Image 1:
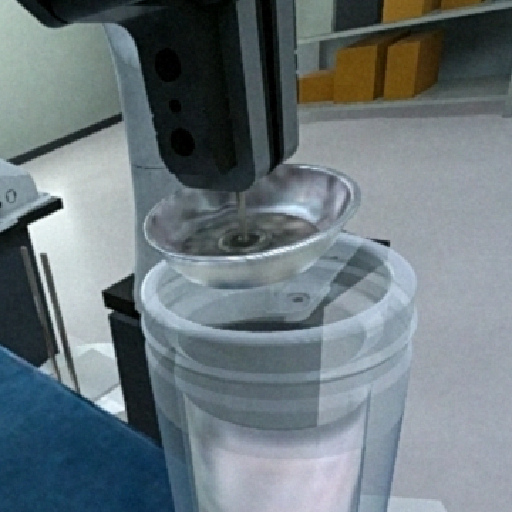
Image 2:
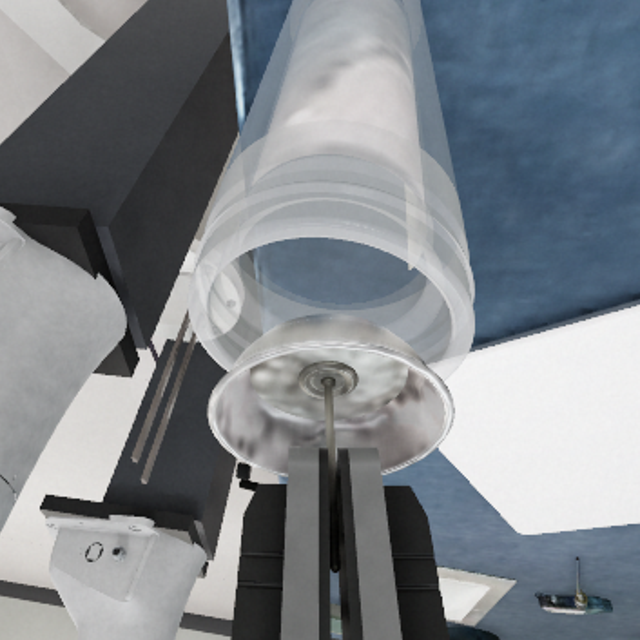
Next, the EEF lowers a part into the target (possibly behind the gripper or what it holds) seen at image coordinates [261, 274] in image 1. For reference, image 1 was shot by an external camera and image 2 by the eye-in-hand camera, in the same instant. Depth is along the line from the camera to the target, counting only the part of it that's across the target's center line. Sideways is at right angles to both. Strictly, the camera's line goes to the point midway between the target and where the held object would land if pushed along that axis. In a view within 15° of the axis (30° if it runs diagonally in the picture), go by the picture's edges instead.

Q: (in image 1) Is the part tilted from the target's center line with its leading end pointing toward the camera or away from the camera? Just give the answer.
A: Away
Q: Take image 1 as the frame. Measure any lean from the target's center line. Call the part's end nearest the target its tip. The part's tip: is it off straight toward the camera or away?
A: Away, by 7°.
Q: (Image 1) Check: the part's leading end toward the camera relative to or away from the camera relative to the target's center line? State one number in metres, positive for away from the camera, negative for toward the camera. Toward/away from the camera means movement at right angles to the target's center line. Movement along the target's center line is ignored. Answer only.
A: 0.0012
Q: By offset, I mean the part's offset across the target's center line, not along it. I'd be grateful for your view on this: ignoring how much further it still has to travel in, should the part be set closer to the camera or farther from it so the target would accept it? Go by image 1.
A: closer
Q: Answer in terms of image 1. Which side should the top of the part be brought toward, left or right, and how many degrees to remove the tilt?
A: Right, 3°
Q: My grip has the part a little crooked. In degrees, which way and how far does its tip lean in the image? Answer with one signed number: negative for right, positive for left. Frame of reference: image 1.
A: -3°
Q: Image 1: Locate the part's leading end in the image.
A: [246, 257]
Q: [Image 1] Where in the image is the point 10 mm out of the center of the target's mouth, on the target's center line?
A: [261, 239]
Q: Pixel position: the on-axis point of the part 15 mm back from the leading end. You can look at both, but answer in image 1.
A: [241, 206]
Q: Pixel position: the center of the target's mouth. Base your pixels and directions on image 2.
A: [325, 332]
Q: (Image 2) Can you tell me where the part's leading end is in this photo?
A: [327, 360]
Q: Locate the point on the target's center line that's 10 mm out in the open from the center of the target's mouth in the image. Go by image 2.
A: [320, 370]
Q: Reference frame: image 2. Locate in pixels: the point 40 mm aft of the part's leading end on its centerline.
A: [334, 565]
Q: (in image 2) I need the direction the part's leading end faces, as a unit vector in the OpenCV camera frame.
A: [0.03, -0.64, 0.77]
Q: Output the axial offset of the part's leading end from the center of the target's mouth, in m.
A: 0.0048 m
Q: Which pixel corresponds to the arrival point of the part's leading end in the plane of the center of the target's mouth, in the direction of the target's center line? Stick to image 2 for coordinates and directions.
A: [329, 343]
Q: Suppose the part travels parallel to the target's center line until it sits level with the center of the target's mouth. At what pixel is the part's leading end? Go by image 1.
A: [246, 273]
